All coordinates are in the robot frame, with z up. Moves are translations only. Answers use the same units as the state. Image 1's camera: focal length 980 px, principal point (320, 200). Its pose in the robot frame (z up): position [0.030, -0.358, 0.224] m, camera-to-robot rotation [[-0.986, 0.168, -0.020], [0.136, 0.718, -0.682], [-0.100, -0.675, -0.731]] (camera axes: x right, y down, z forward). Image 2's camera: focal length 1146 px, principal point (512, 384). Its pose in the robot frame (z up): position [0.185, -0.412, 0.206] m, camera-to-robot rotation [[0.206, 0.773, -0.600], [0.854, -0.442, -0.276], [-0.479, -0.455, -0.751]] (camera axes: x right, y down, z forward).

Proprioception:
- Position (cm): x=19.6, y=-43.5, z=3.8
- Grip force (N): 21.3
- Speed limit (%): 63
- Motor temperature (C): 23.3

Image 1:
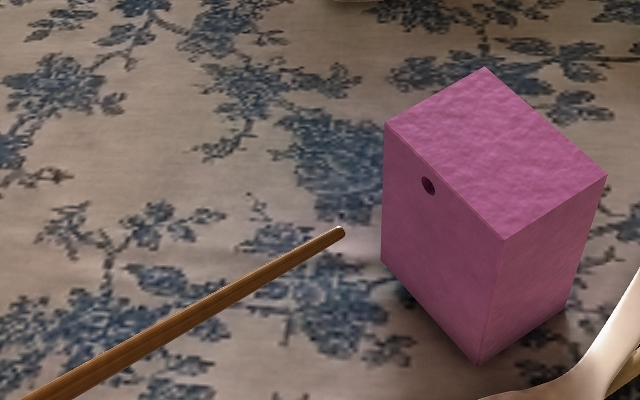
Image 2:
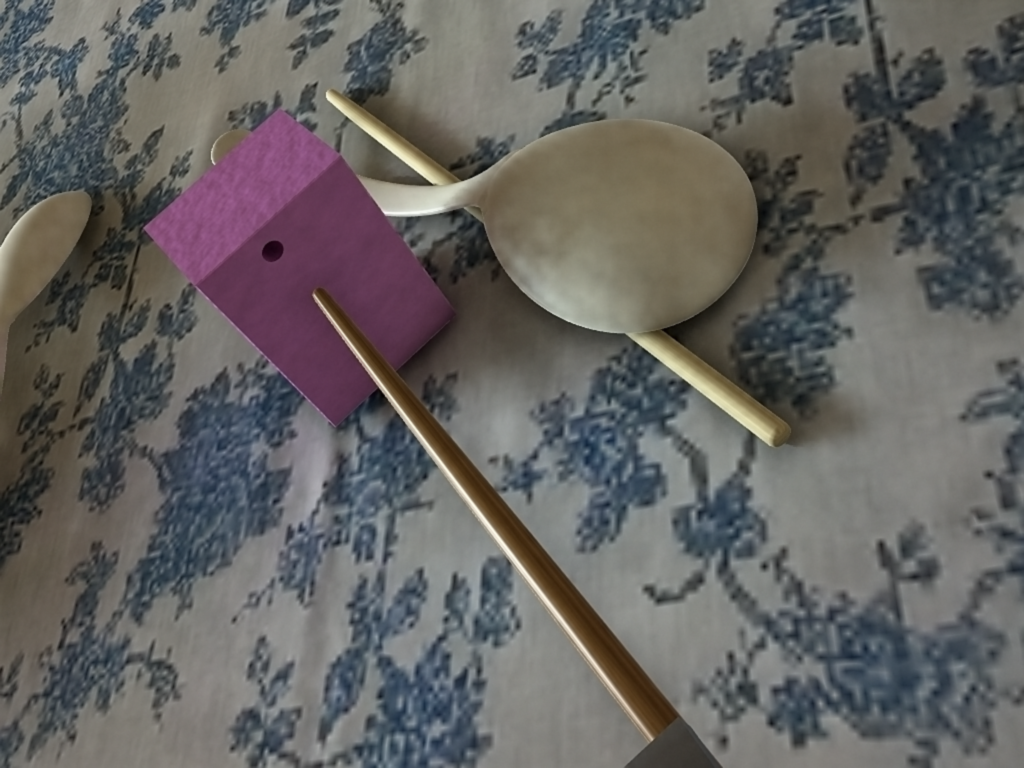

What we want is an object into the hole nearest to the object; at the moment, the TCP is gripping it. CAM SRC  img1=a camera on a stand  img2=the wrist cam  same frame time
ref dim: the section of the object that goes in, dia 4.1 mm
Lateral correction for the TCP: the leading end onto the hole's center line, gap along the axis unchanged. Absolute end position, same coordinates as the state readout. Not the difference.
x=19.6, y=-43.6, z=3.5
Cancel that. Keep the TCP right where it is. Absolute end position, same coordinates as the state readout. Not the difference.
x=19.6, y=-43.5, z=3.8
